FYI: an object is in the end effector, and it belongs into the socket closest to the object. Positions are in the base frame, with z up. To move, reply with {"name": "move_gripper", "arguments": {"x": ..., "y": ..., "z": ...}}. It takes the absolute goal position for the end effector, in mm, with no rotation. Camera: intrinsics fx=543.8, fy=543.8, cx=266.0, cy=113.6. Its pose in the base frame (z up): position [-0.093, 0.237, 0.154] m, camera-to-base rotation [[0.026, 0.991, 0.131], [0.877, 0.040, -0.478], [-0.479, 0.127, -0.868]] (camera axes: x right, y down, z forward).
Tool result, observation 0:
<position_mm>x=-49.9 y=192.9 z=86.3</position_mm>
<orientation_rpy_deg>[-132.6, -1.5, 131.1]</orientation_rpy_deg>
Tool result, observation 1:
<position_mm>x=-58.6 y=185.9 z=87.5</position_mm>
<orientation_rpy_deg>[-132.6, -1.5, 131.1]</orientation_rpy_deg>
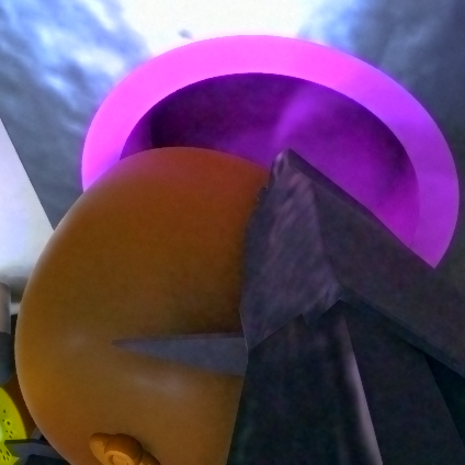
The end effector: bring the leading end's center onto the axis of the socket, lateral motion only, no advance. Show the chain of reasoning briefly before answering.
Now at x=-58.6 y=185.9 z=87.5
Move by x=-6.8 y=9.0 z=-0.9
x: -58.6 - 6.8 = -65.4
y: 185.9 + 9.0 = 194.9
z: 87.5 - 0.9 = 86.6
=> {"name": "move_gripper", "arguments": {"x": -65.4, "y": 194.9, "z": 86.6}}

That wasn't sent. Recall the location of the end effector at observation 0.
x=-49.9 y=192.9 z=86.3

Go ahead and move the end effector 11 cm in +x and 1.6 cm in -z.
{"name": "move_gripper", "arguments": {"x": 51.4, "y": 185.9, "z": 71.5}}
